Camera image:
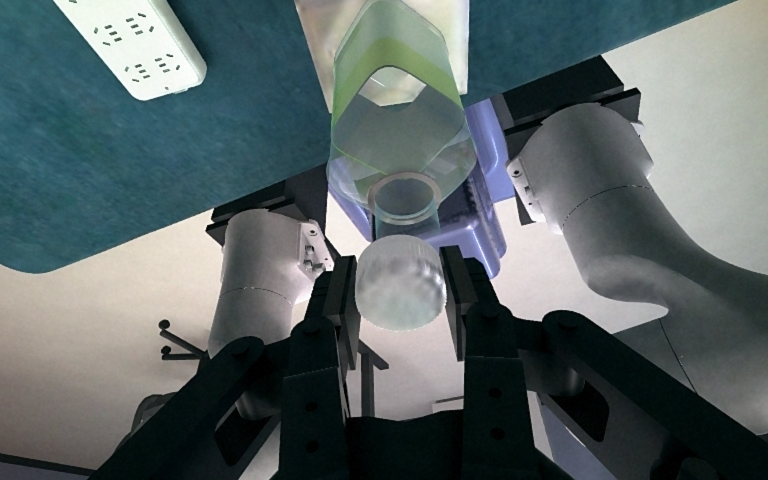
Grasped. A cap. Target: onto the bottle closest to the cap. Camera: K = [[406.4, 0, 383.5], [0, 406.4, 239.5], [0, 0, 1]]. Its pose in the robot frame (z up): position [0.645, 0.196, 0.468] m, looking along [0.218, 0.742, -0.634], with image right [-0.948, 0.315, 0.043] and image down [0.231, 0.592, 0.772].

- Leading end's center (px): [399, 269]
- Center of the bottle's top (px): [404, 200]
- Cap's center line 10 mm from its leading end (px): [400, 286]
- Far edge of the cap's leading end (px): [402, 299]
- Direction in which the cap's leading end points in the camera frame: [-0.01, -0.58, 0.82]
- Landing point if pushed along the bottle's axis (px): [393, 202]
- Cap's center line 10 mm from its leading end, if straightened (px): [400, 291]
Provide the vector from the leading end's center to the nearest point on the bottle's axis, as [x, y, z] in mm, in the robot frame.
[-4.7, 0.6, 0.0]
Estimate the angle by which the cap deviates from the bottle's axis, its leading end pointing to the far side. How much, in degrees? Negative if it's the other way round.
16
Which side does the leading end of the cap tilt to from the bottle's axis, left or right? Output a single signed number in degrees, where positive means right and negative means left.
1
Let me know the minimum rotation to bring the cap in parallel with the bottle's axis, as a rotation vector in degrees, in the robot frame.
[-15, 3, 0]
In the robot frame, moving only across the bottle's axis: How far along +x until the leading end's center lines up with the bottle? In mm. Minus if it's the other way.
-5
